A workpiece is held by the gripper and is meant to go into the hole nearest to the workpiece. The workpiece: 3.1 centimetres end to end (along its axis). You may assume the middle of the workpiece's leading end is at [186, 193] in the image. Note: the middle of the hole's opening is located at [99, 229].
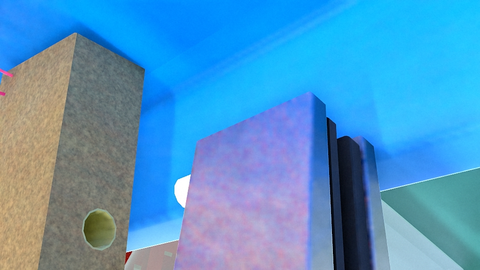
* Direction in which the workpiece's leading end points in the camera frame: [-0.76, 0.32, 0.56]
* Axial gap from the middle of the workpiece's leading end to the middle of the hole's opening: 23.3 mm
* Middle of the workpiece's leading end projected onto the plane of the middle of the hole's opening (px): [110, 209]

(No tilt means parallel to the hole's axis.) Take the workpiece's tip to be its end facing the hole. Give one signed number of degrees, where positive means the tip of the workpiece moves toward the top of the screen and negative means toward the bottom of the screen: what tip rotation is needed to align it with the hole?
6

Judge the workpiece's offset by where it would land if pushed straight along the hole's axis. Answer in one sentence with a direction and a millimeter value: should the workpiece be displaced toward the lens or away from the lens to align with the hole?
It should be displaced 3.8 mm toward the lens.

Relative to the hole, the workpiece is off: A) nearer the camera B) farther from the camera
B
